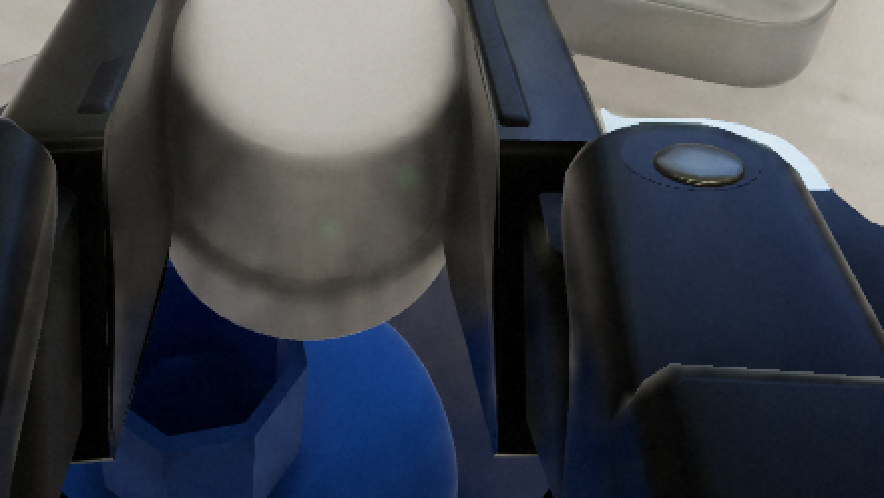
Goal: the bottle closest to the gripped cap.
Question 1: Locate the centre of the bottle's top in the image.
[196, 342]
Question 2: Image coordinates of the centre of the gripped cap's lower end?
[310, 202]
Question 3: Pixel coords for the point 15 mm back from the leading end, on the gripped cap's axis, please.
[316, 99]
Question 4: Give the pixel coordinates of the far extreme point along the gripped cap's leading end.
[306, 83]
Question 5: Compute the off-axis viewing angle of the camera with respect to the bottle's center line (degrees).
27 degrees
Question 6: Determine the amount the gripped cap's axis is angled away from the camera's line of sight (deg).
32 degrees
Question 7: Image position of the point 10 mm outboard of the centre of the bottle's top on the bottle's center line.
[192, 286]
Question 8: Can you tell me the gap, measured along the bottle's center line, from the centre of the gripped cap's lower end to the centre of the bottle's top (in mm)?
14.2 mm
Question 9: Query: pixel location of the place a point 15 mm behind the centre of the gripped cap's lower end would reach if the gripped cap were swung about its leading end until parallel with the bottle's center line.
[316, 97]
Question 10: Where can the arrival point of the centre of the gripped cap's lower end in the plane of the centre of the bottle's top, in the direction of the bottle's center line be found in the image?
[304, 285]
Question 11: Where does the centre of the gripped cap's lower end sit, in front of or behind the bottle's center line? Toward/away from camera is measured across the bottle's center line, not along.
behind
